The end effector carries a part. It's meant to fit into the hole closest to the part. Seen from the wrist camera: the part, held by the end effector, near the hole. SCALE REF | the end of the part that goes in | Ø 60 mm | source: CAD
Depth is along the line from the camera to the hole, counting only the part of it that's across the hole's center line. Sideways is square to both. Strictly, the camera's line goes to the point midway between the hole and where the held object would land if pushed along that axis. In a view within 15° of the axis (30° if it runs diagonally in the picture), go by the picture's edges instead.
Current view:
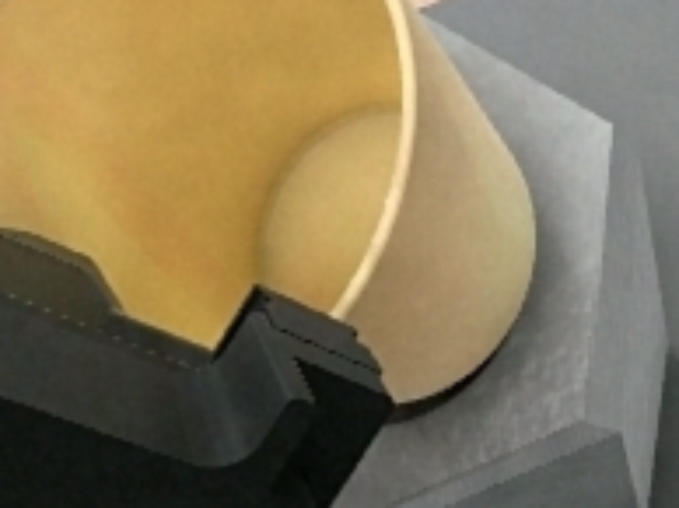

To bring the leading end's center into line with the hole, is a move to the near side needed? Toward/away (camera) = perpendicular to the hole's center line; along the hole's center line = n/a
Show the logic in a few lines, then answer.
Leading end at [388, 245], hole at [363, 251]
Gap along the axis ≈ 1.6 mm
Pushed straight in, it lands at [392, 247]
Its miss has a component of 24.2 px to the near side
Scale that way ≈ 4.77 px/mm
Offset = 24.2 / 4.77 = 5.1 mm
So: No
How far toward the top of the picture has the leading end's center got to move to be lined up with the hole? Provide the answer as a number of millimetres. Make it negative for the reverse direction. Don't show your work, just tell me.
-3.0
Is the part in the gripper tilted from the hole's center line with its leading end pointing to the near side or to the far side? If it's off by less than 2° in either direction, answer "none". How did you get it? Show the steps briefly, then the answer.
Leading end at [388, 245]
50 mm back along its center line: [247, 184]
If it were straight, that would be at [256, 179]
The difference has a component of 6.4 px to the far side
At about 5.64 px/mm, that's 6.4 / 5.64 = 1.1 mm
Its back end leans asin(1.1 / 50) = 1° that way, so its leading end points to the near side
So: none
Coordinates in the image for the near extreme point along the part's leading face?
[522, 310]
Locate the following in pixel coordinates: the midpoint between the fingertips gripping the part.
[32, 287]
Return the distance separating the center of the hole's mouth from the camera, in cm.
20.6 cm
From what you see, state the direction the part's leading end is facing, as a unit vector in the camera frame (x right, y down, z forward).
[0.47, 0.28, 0.84]
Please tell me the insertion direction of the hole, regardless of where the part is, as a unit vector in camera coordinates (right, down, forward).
[0.45, 0.29, 0.85]
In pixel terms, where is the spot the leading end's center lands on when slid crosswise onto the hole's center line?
[359, 249]
